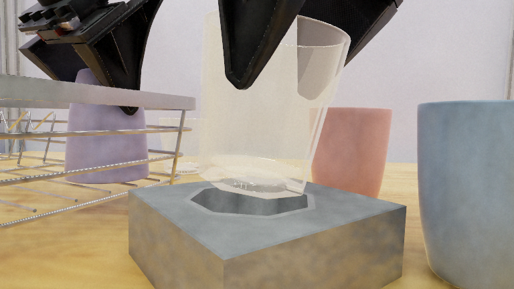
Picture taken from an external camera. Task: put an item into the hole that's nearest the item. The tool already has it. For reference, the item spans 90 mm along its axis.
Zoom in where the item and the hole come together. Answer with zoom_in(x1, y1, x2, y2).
zoom_in(90, 39, 340, 289)
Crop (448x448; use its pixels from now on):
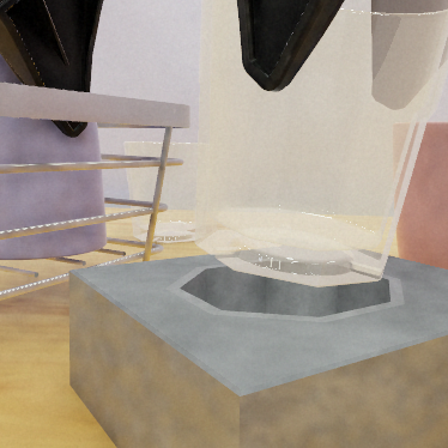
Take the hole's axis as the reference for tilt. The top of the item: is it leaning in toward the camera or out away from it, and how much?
In toward the camera, 4 degrees
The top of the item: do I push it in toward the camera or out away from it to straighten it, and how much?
Out away from the camera, 4 degrees
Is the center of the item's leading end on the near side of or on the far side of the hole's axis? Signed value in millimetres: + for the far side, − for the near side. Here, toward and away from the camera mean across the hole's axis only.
0.0
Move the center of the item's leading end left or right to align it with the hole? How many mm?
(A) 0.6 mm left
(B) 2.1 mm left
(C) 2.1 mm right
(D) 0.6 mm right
A
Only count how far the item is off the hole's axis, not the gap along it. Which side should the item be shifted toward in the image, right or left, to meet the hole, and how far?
Left, 0.6 mm
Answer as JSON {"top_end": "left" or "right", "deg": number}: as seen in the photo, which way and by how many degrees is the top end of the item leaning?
{"top_end": "right", "deg": 7}
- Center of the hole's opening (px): x=289, y=283
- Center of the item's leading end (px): x=291, y=253
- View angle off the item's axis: 74°
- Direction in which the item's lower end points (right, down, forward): [-0.16, 0.98, 0.16]
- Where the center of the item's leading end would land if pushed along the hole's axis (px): x=291, y=283
